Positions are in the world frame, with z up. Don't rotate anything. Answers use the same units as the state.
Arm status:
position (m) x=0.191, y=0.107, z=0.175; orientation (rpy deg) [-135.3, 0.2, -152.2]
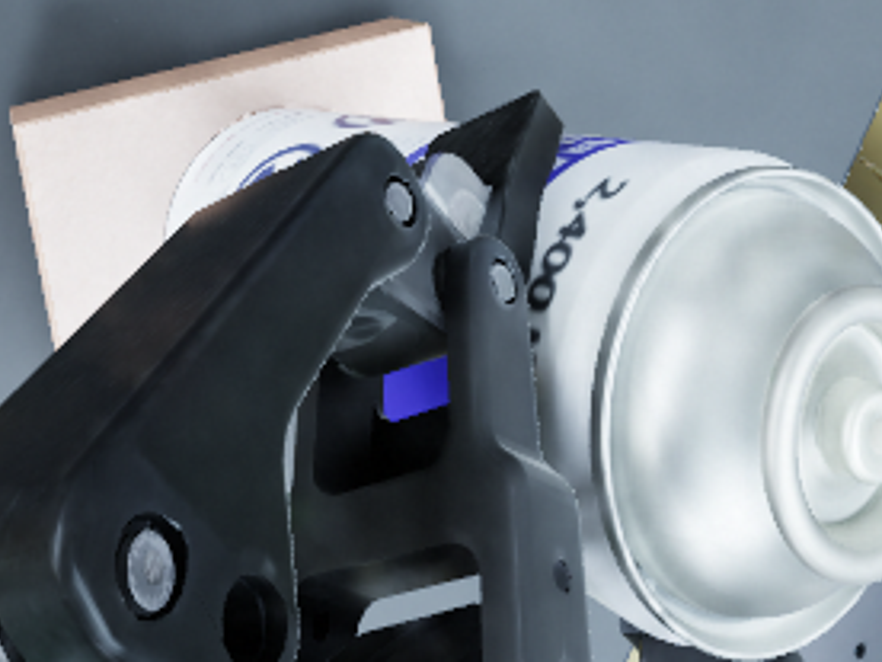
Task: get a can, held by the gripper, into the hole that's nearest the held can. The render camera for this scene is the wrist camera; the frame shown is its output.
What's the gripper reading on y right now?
0.107 m
